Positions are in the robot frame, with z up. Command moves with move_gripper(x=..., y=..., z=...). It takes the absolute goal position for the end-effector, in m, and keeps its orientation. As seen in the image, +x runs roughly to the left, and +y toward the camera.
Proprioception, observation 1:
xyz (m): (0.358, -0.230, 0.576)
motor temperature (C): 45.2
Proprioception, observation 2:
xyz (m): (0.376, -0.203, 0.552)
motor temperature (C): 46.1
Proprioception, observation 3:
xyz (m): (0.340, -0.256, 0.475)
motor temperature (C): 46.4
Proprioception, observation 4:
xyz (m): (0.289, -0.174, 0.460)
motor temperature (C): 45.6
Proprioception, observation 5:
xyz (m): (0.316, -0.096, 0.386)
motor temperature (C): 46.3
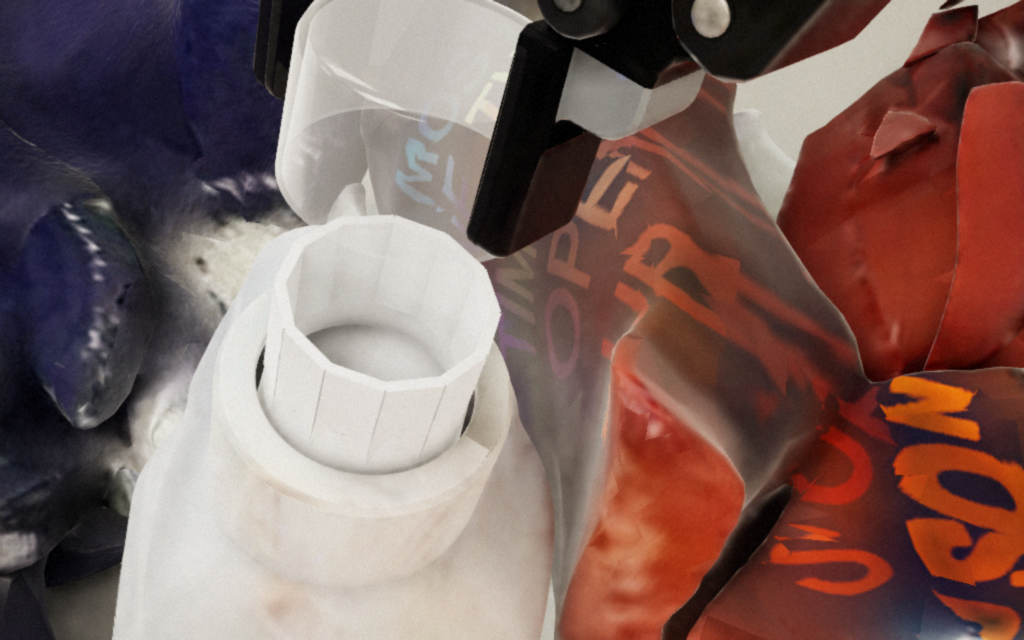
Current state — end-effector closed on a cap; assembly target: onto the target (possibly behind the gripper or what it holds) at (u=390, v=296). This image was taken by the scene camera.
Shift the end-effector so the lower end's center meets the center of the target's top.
move_gripper(x=0.314, y=-0.084, z=0.370)
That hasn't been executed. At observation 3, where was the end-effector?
(0.340, -0.256, 0.475)
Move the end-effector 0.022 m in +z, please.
move_gripper(x=0.316, y=-0.096, z=0.408)
